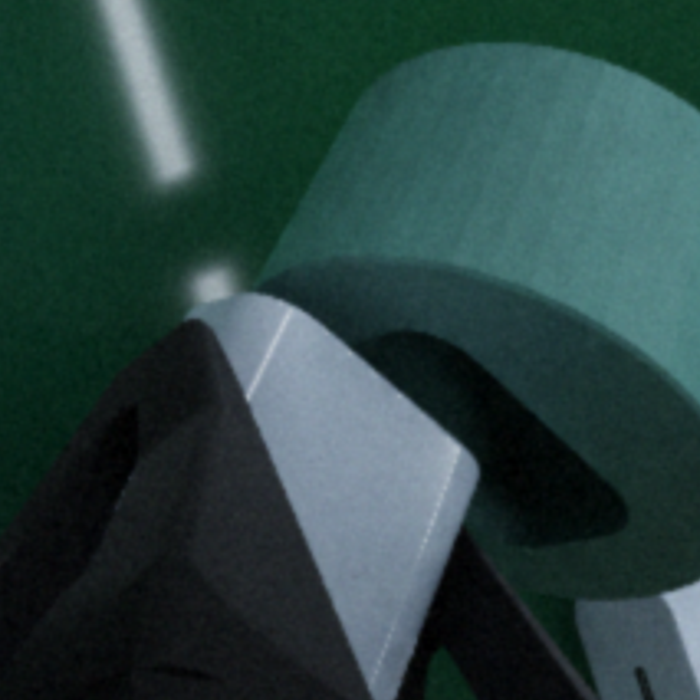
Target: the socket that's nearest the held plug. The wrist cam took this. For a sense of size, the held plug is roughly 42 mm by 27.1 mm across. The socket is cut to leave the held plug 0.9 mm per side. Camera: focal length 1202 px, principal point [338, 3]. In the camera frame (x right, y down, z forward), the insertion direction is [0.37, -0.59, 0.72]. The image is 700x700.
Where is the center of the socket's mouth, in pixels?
[468, 445]
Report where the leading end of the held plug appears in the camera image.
[333, 390]
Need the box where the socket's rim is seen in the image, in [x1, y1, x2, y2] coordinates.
[317, 332, 626, 547]
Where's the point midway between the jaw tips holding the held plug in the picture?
[291, 448]
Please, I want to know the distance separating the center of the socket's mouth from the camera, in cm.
17.5 cm
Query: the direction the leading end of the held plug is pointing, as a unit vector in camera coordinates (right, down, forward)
[0.42, -0.67, 0.61]
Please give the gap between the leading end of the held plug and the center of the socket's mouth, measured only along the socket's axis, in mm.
4.0
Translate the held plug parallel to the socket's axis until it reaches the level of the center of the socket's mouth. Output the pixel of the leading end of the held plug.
[344, 366]
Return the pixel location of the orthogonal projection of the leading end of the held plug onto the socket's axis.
[459, 471]
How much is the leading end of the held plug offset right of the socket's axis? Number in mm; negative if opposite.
-19.3
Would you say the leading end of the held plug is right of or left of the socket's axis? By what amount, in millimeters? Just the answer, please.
19.3 mm left
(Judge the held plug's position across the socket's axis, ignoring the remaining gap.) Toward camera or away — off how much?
5.1 mm toward the camera.
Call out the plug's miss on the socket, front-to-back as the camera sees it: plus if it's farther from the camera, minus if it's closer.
-5.1 mm
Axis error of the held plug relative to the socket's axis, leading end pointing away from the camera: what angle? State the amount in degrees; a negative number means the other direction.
-8
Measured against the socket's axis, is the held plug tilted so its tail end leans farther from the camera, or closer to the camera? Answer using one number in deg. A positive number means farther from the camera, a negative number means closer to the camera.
8
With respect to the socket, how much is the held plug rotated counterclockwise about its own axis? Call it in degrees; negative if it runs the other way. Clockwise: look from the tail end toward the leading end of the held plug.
-3
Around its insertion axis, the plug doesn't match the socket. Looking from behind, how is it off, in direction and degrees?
Clockwise by 3°
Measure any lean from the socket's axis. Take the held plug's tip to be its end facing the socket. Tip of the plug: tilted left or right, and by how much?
Right by 2°
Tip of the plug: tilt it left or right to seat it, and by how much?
Left by 2°
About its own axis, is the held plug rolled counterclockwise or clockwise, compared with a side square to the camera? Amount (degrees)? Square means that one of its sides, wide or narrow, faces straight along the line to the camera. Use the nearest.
29 degrees clockwise
